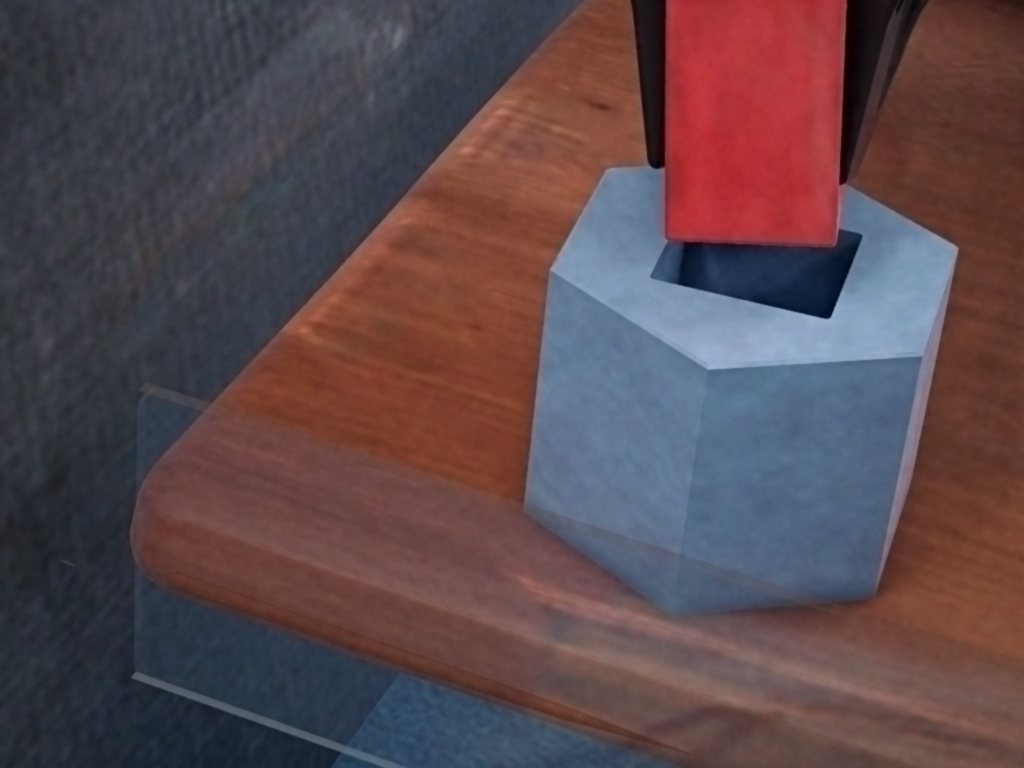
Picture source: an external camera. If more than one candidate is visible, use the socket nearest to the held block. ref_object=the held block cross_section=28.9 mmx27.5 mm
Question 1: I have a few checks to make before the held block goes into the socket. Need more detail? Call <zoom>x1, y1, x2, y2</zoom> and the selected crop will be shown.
<zoom>560, 0, 1010, 450</zoom>
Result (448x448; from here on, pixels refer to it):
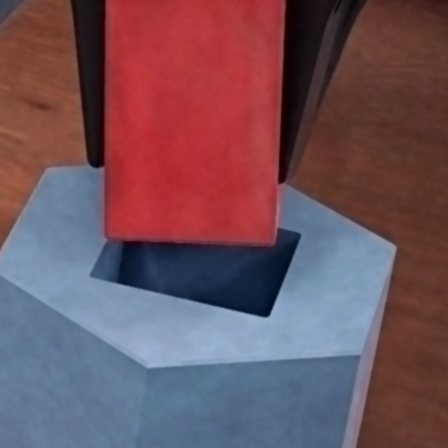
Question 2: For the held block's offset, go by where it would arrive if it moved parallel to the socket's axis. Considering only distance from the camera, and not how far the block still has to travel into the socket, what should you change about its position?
Move it closer to the camera
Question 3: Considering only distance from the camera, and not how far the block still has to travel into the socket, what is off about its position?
It is too far from the camera
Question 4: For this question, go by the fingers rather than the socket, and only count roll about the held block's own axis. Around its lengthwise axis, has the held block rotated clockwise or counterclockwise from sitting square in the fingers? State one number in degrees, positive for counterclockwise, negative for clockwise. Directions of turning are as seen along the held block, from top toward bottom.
8
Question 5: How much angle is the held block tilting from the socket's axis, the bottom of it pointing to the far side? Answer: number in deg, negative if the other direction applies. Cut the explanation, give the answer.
-9
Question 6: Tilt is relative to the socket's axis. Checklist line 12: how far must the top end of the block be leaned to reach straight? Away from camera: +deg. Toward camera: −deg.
-9°
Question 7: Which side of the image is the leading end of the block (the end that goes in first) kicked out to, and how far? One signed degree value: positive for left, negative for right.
-7°
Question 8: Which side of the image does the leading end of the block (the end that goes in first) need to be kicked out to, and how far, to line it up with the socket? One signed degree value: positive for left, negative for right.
7°
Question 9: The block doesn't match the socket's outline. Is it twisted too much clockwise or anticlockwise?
anticlockwise
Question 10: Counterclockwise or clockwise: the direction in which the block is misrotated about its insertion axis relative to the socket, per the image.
counterclockwise
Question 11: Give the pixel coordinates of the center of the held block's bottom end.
(194, 214)
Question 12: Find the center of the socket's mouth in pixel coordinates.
(197, 254)
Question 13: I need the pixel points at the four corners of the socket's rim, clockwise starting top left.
(130, 194), (302, 233), (268, 318), (88, 276)
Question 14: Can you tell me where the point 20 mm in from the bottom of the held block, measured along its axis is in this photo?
(197, 105)
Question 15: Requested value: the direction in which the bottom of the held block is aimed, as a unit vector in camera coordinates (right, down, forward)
[0.02, 0.91, 0.42]
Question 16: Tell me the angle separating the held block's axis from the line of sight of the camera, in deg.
69 degrees
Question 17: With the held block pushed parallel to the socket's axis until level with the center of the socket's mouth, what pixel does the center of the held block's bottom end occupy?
(189, 248)
